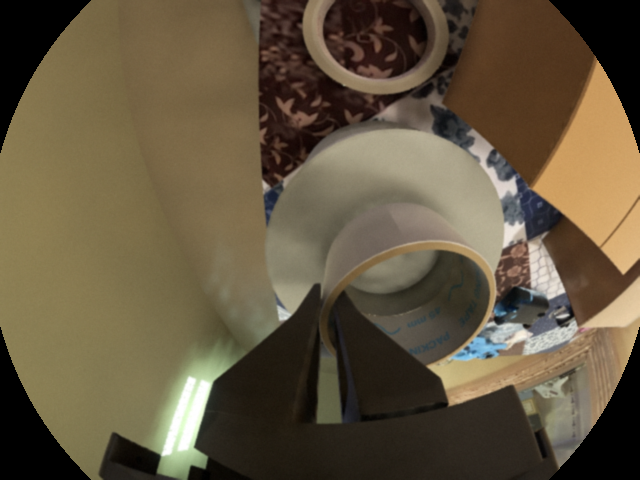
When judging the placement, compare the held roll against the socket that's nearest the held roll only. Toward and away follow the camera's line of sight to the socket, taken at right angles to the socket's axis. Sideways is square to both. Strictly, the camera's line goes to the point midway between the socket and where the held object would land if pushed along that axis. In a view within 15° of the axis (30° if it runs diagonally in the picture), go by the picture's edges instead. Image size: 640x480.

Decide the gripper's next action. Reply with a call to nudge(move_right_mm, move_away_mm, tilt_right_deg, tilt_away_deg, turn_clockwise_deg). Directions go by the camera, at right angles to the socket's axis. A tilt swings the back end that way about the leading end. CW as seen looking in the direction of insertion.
nudge(0.4, 4.2, 0, 1, 0)
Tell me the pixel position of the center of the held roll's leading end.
(395, 270)
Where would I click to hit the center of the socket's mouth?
(395, 268)
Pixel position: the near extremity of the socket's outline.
(373, 209)
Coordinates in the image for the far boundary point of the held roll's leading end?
(410, 315)
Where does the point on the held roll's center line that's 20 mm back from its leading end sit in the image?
(402, 291)
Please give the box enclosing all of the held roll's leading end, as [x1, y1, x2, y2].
[326, 202, 458, 319]
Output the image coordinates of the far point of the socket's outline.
(409, 311)
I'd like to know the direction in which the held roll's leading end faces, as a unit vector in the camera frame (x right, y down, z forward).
[0.09, -0.43, 0.90]
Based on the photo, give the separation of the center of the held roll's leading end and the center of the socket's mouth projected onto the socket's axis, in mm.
8 mm
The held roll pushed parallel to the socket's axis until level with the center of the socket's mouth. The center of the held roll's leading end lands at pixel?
(393, 263)
